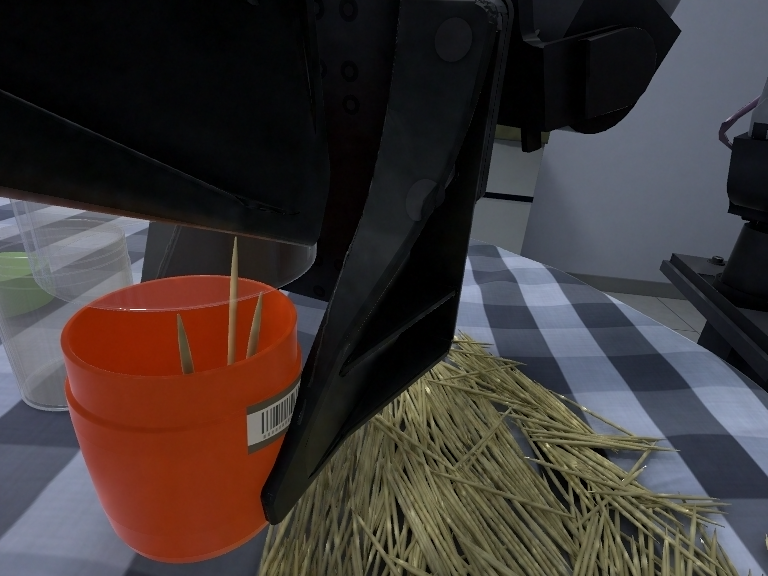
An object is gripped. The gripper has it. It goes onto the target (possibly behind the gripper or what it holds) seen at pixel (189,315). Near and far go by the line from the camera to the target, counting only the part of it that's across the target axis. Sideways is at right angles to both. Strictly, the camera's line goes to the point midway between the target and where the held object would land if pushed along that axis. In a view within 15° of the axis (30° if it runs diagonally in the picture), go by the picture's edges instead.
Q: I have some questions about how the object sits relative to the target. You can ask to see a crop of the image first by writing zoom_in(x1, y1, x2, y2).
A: zoom_in(0, 146, 430, 576)
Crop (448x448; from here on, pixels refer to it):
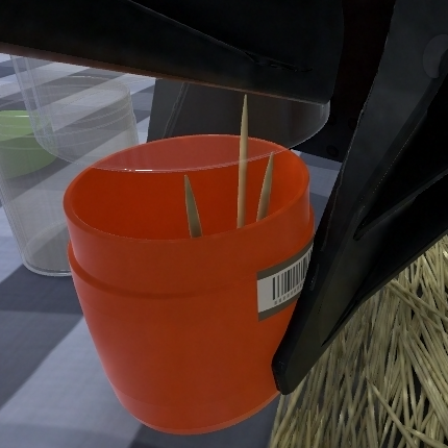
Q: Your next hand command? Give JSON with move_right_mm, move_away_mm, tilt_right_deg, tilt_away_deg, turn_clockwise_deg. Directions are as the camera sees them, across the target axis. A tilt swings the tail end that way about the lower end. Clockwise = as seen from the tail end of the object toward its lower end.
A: {"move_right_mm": -1.4, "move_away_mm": 2.8, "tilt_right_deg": 1, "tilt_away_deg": 0, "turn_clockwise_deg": 0}
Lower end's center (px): (198, 112)
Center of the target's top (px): (197, 176)
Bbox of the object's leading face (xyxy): [35, 75, 329, 174]
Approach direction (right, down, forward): [-0.08, 0.91, 0.41]
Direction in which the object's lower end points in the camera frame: [-0.07, 0.90, 0.42]
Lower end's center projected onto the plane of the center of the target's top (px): (205, 182)
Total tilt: 1.2°
